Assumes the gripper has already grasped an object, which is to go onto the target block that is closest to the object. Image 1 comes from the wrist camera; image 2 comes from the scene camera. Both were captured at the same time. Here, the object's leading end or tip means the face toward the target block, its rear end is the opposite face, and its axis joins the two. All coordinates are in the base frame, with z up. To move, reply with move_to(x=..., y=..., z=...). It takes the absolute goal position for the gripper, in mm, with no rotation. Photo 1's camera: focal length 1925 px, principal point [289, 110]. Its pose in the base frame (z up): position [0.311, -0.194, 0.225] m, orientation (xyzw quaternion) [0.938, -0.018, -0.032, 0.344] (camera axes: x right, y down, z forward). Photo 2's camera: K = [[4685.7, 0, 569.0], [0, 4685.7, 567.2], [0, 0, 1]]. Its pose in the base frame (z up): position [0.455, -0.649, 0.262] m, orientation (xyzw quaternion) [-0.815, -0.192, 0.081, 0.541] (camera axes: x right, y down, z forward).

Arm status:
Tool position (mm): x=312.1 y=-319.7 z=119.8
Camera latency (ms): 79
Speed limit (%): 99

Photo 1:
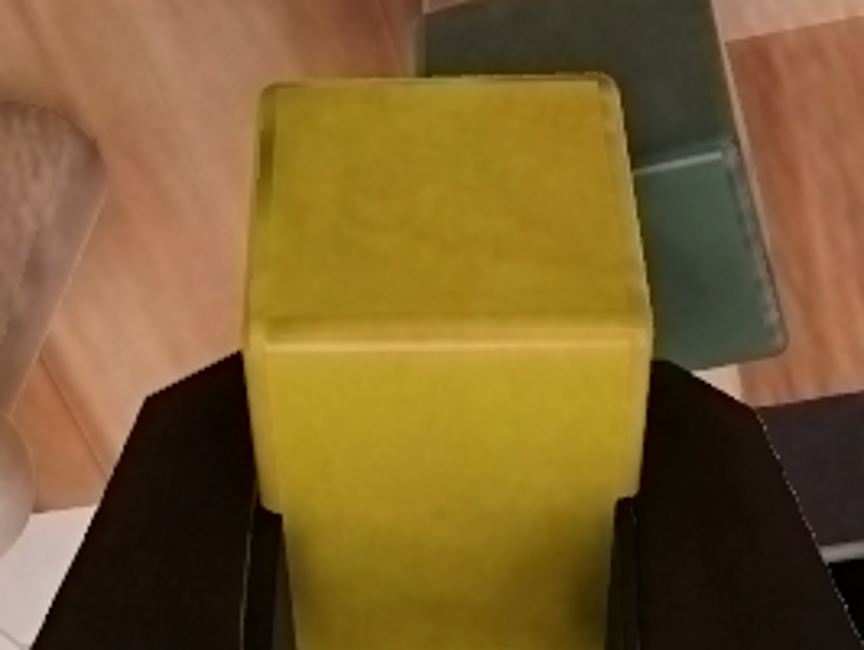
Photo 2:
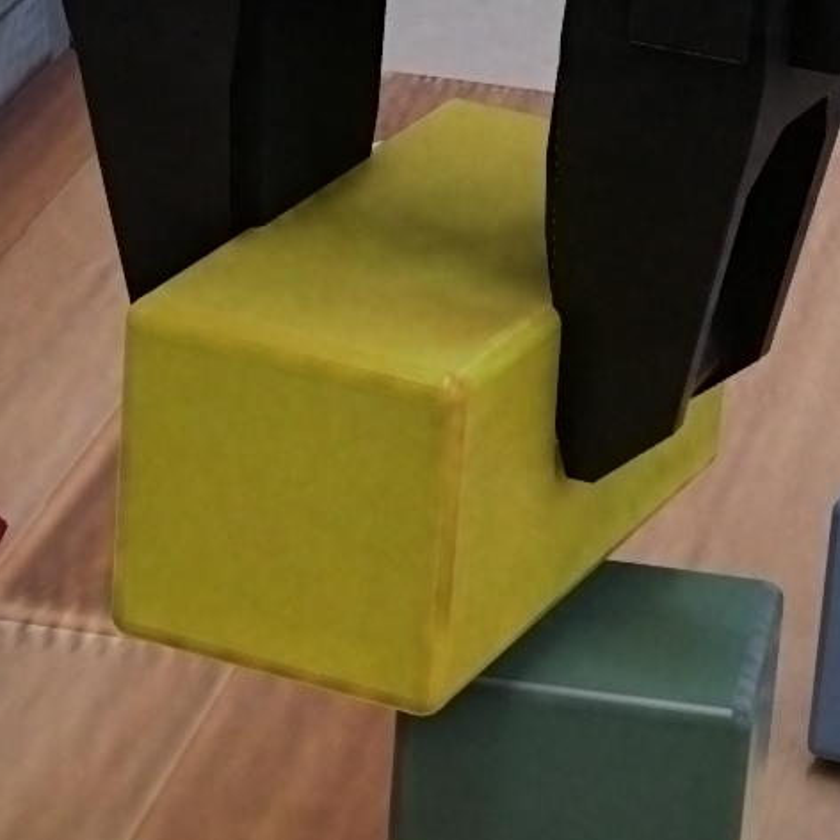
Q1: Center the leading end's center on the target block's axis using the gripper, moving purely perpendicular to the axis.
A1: move_to(x=327.3, y=-318.6, z=119.8)
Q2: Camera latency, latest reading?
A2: 79 ms
